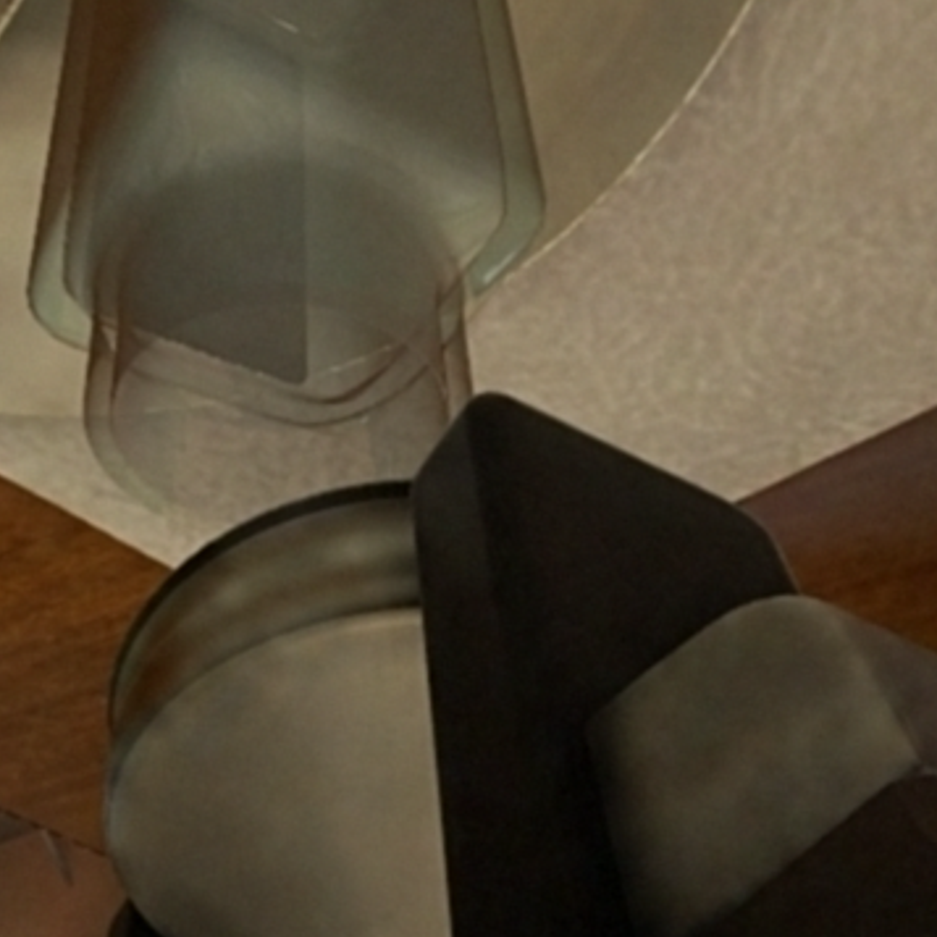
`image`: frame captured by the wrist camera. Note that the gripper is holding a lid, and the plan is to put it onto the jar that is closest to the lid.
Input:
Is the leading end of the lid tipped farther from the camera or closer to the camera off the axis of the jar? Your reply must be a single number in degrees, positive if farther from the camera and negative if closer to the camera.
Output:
18
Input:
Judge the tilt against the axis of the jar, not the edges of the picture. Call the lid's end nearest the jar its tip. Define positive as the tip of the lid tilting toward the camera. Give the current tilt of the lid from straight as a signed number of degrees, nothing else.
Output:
-18
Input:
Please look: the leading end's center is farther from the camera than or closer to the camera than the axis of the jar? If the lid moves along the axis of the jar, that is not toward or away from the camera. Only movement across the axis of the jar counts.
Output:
closer
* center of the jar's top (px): [281, 431]
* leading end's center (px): [410, 723]
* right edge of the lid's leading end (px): [707, 712]
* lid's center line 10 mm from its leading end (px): [420, 829]
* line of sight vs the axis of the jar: 49°
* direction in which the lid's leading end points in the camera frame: [-0.03, -0.63, 0.78]
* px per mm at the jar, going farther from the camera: 6.9
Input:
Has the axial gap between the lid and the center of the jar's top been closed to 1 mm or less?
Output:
no
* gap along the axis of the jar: 35.9 mm
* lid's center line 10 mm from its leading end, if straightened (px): [420, 853]
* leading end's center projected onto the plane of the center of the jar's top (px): [385, 363]
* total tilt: 18°
